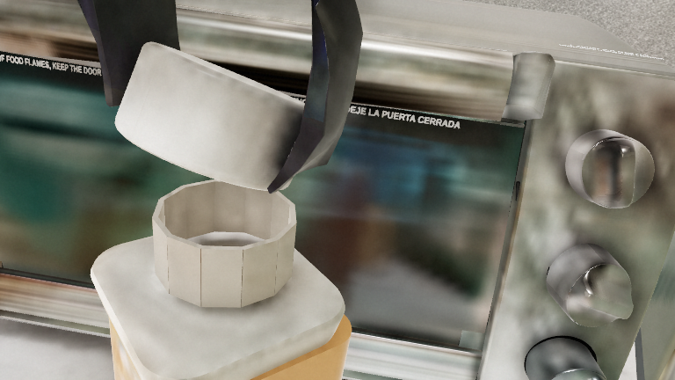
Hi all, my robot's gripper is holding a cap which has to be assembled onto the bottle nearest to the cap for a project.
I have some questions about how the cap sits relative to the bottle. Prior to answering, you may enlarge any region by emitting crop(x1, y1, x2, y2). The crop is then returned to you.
crop(100, 10, 450, 360)
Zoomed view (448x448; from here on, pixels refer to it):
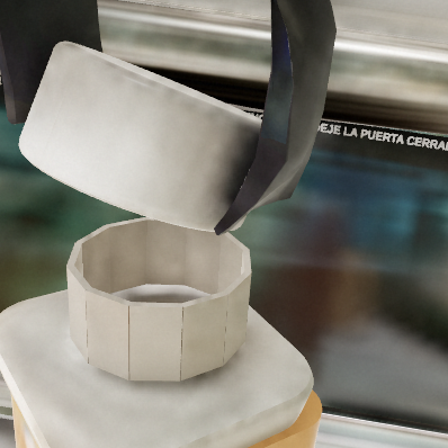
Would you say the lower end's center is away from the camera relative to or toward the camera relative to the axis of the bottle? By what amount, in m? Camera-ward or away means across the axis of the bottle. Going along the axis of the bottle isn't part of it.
toward, 0.004 m
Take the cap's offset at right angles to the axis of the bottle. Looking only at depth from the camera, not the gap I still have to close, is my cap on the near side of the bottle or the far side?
It's on the near side.
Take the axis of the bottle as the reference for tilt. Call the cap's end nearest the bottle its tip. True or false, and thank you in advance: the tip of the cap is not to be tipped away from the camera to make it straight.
False
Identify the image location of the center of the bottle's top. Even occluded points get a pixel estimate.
(162, 257)
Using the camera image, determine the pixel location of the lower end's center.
(134, 188)
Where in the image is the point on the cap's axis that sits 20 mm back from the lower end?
(172, 86)
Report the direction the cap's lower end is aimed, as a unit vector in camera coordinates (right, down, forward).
[-0.38, 0.91, 0.16]
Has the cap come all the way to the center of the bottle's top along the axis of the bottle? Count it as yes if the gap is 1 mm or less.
no
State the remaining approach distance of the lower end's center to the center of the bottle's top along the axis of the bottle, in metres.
0.017 m
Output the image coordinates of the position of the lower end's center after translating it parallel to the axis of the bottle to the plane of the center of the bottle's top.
(134, 267)
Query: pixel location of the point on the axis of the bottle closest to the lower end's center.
(163, 180)
